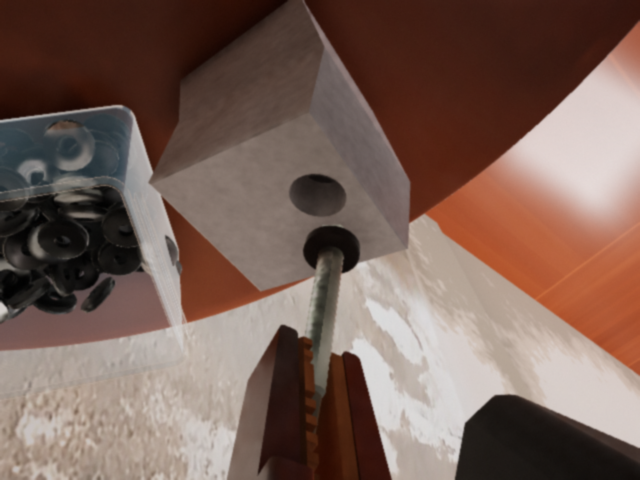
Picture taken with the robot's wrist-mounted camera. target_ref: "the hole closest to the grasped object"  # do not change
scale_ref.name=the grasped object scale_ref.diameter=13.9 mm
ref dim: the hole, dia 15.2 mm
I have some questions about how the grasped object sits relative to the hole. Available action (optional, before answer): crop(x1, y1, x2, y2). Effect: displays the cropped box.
crop(140, 110, 460, 430)
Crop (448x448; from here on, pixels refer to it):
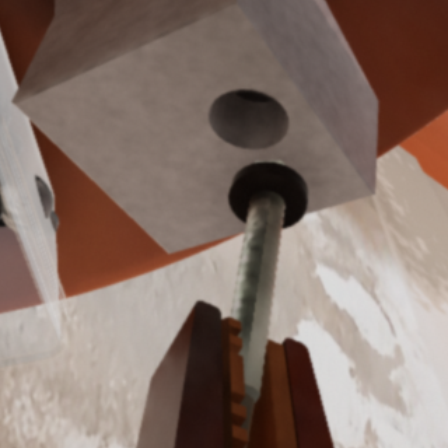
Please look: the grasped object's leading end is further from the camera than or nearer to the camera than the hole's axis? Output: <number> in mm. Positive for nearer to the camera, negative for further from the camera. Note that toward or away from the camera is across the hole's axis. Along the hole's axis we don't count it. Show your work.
Leading end at [271, 176], hole at [248, 120]
Gap along the axis ≈ 11.5 mm
Pushed straight in, it lands at [278, 132]
Its miss has a component of 6.7 px further from the camera
Scale that way ≈ 3.81 px/mm
Offset = 6.7 / 3.81 = 1.8 mm
Answer: -1.8
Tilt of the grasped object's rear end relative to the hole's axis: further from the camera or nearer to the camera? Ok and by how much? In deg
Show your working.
If it were straight, the grasped object would be seen about 48° from end-on
It's seen about 42° from end-on
Its rear end leans 48 - 42 = 6° nearer to the camera, so its leading end points further from the camera
Answer: 6° nearer
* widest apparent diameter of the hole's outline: 82 px
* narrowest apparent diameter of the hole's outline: 59 px
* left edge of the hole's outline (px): [208, 113]
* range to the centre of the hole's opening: 14.7 cm
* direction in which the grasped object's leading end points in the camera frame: [0.12, -0.67, 0.73]
